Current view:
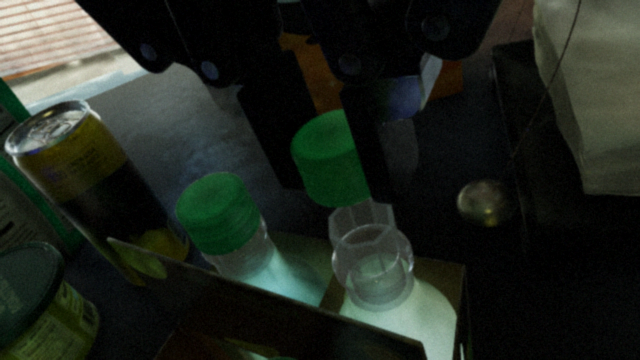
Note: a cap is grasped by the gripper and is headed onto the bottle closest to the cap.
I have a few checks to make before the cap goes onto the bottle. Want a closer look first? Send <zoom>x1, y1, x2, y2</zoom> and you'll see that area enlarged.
<zoom>270, 90, 490, 310</zoom>
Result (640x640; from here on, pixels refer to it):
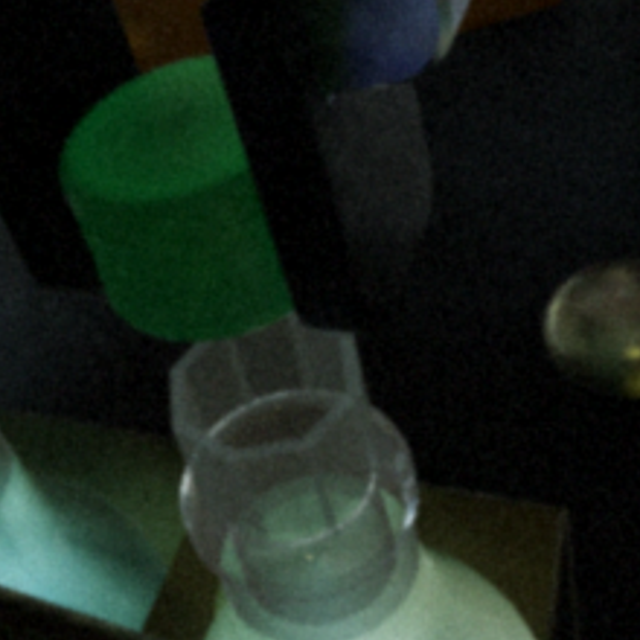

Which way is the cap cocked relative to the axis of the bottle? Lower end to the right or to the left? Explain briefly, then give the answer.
Lower end at x=229, y=263
10 mm back along its center line: x=202, y=188
If it were straight, that would be at x=206, y=190
The difference has a component of 3.6 px to the left
At about 10.27 px/mm, that's 3.6 / 10.27 = 0.4 mm
Its top leans asin(0.4 / 10) = 2° that way, so its lower end points to the right
So: Right

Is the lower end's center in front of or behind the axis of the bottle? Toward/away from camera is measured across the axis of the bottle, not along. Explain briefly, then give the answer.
Lower end at x=229, y=263, bottle at x=262, y=380
Gap along the axis ≈ 5.8 mm
Pushed straight on, it lands at x=241, y=302
Its miss has a component of 80.3 px away from the viewer
Scale that way ≈ 7.03 px/mm
Offset = 80.3 / 7.03 = 11.4 mm
So: Behind

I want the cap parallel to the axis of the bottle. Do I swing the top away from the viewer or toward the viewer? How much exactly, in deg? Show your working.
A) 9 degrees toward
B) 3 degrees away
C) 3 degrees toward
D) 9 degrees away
Lower end at x=229, y=263
10 mm back along its center line: x=202, y=188
If it were straight, that would be at x=206, y=190
The difference has a component of 3.5 px away from the viewer
At about 6.42 px/mm, that's 3.5 / 6.42 = 0.5 mm
Its top leans asin(0.5 / 10) = 3° that way, so its lower end points toward the viewer
So: C
